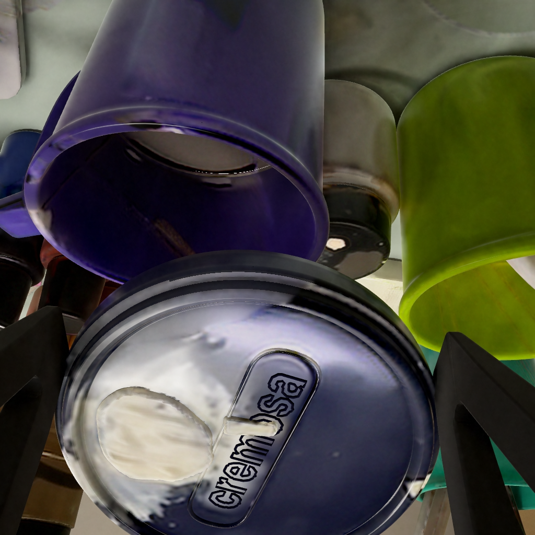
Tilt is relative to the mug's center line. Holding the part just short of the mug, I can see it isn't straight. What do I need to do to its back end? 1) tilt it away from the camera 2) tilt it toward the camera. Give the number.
1

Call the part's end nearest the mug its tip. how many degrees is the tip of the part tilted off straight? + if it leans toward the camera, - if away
-32°

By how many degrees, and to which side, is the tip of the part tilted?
2° to the right

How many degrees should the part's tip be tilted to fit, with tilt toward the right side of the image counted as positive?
-2°

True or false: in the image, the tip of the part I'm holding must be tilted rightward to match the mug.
False

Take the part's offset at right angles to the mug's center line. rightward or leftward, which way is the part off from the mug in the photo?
rightward

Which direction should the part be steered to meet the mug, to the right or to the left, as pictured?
It should be steered to the left.

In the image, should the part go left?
Yes
